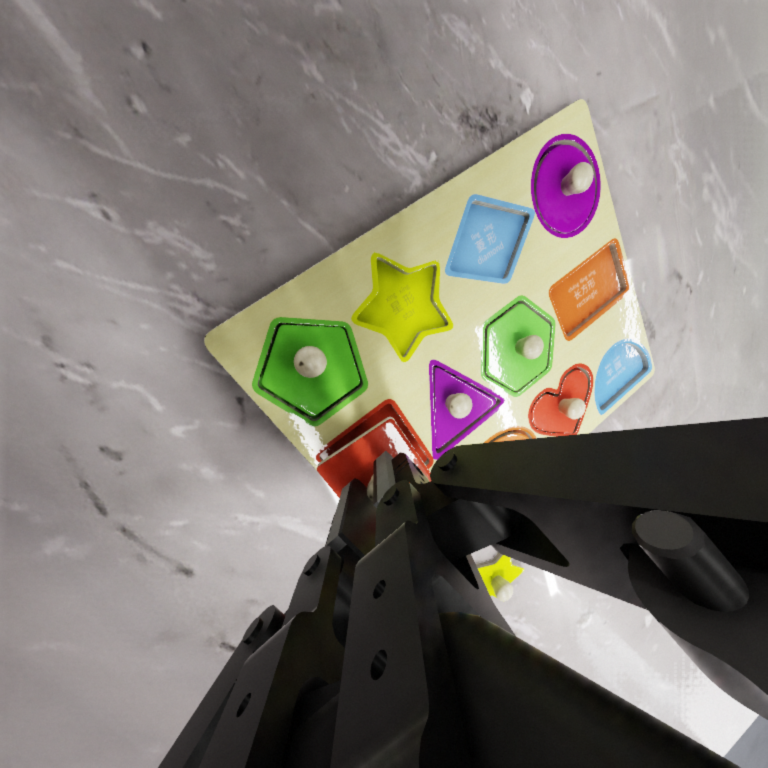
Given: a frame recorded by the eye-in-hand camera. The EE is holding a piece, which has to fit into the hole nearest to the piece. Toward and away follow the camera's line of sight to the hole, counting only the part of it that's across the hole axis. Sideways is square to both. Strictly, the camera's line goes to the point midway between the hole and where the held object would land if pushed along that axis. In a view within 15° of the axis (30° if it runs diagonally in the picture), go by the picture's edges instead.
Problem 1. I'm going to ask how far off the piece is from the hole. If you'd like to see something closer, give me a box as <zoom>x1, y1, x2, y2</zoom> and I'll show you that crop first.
<zoom>270, 340, 490, 560</zoom>
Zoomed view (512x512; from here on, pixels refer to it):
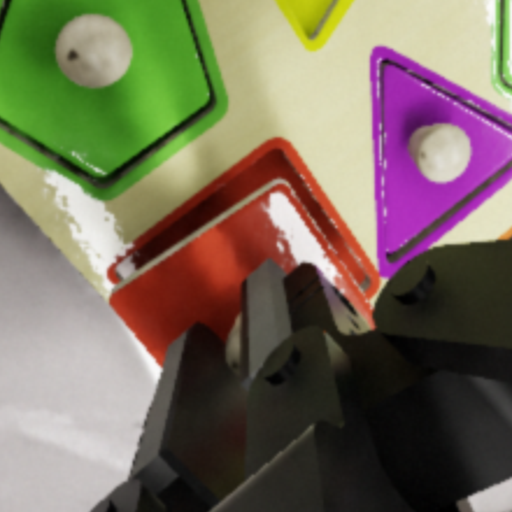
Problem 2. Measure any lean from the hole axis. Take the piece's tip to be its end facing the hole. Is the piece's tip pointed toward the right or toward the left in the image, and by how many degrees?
Toward the right, 10°
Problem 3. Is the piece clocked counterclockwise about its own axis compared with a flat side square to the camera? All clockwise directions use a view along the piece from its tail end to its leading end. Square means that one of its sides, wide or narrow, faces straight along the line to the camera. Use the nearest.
yes
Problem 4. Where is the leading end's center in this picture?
(251, 309)
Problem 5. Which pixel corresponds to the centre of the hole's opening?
(252, 278)
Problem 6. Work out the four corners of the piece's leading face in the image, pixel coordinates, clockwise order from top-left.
(106, 290), (281, 173), (386, 326), (224, 433)
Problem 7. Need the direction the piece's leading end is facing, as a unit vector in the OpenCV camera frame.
[-0.11, -0.19, 0.98]
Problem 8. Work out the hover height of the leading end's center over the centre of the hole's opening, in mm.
11.0
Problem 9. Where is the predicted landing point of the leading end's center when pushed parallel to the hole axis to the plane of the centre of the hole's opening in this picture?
(238, 284)
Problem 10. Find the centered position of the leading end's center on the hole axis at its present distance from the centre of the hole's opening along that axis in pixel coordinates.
(266, 302)
